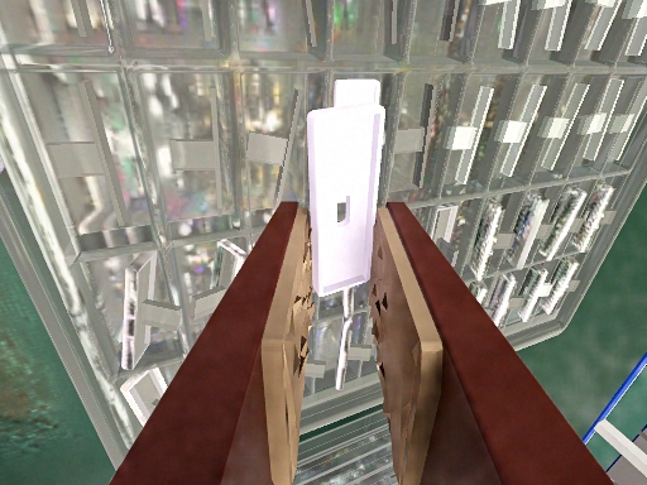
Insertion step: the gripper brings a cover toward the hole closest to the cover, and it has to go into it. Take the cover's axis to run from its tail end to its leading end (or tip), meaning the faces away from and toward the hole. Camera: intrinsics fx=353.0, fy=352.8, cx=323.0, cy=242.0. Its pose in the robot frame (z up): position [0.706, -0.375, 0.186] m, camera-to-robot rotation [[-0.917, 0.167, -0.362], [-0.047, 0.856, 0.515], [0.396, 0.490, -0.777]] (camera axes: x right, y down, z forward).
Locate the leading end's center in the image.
[339, 207]

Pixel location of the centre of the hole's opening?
[285, 155]

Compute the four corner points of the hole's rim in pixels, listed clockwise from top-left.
[241, 70], [325, 71], [318, 217], [251, 228]

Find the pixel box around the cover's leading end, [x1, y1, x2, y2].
[305, 100, 375, 288]

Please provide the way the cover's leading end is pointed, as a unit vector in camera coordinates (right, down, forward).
[-0.42, -0.54, 0.73]

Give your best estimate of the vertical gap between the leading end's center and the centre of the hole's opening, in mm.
37.7 mm

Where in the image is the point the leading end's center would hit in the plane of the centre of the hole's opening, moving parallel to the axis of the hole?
[278, 148]

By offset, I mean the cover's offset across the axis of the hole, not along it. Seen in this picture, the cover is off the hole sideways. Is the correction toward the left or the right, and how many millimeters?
Toward the right, 2.0 mm

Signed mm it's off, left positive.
2.0 mm

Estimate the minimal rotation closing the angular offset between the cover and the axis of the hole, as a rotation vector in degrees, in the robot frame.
[4, 2, 0]

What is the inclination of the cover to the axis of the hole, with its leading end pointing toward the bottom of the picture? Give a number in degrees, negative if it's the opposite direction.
-4

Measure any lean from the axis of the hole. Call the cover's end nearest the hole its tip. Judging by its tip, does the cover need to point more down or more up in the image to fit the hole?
down

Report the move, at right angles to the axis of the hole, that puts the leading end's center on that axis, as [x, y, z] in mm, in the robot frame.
[-2.1, 2.0, 0.0]

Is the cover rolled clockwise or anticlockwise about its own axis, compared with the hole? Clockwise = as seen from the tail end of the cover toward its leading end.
Anticlockwise

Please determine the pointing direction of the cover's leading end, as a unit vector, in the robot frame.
[0.03, -0.06, -1.00]

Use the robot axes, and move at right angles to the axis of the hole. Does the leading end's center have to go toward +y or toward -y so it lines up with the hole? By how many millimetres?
+y, 2.0 mm

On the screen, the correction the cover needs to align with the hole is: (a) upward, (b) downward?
(b) downward

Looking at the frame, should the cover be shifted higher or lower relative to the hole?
Lower
